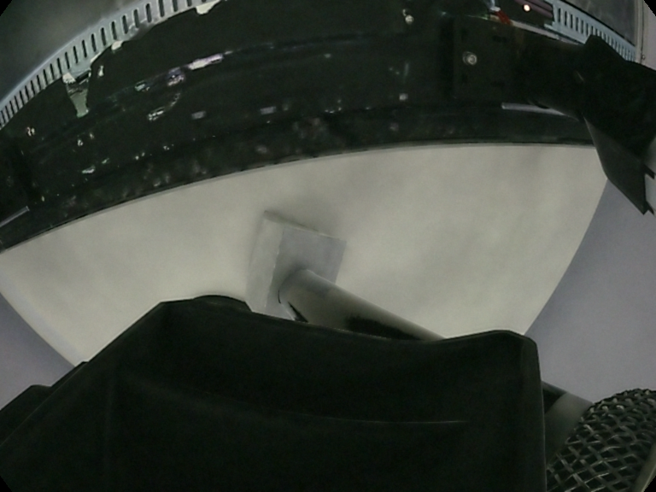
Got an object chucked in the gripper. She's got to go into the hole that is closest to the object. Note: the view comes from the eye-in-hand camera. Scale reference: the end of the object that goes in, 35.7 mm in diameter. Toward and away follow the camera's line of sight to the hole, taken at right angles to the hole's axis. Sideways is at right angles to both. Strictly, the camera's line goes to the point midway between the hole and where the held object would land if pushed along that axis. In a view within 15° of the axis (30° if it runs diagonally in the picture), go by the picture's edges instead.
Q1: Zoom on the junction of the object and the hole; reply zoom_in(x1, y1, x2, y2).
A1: zoom_in(230, 190, 420, 380)
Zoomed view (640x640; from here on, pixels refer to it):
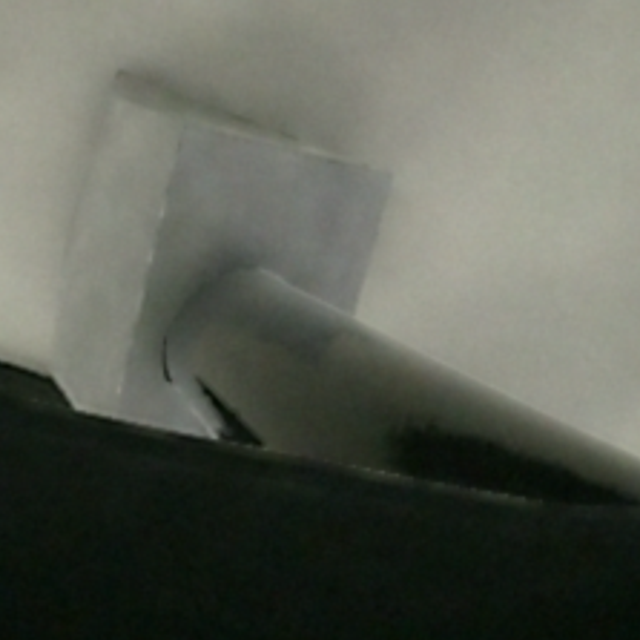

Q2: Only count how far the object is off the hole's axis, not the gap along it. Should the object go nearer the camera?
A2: No

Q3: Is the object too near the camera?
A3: Yes

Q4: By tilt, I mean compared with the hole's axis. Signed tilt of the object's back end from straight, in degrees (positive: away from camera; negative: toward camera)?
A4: -15°

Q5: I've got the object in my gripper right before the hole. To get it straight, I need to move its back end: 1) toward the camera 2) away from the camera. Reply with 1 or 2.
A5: 2

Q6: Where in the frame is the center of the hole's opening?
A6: (239, 346)

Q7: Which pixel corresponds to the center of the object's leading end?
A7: (240, 345)

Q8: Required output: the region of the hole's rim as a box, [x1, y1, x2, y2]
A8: [162, 267, 311, 422]

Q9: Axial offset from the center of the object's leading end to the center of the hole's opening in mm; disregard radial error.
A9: 6 mm

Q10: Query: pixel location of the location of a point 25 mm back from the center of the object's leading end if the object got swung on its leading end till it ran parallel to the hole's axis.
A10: (294, 387)

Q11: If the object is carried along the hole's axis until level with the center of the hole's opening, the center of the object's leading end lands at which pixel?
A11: (229, 336)

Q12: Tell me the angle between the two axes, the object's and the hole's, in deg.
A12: 15
